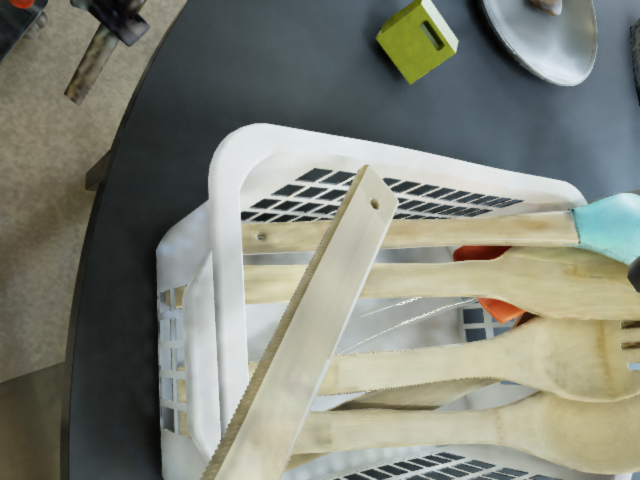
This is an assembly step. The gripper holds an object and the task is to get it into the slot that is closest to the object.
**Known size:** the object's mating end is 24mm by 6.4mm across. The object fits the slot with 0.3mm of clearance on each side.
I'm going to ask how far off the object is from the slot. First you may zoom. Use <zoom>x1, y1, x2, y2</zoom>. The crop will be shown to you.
<zoom>210, 10, 550, 350</zoom>
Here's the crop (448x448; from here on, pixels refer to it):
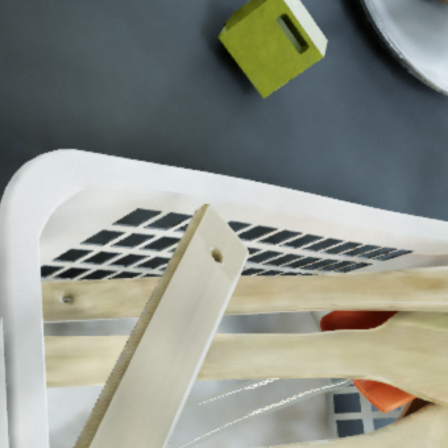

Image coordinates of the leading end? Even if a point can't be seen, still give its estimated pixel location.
[224, 229]

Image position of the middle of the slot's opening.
[292, 33]

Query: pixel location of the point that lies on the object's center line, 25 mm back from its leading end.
[204, 267]

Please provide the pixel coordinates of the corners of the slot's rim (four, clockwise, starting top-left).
[274, 19], [285, 11], [310, 47], [300, 55]

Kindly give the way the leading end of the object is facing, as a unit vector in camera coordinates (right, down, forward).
[0.33, -0.55, 0.77]

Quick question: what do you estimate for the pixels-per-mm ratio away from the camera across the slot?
1.8

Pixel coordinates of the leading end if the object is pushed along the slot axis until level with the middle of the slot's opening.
[290, 38]

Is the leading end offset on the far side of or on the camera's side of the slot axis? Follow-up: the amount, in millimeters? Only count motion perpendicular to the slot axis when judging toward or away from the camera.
2.7 mm to the far side

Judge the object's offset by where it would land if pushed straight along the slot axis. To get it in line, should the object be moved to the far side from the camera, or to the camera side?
To the camera side, 2.7 mm.

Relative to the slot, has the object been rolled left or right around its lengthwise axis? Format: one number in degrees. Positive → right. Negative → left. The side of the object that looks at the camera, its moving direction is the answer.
-1

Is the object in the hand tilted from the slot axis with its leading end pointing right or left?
right

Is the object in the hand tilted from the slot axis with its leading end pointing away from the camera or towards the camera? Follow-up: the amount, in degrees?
1 degree towards

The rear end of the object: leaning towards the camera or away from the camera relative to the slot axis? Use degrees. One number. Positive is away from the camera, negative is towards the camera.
1
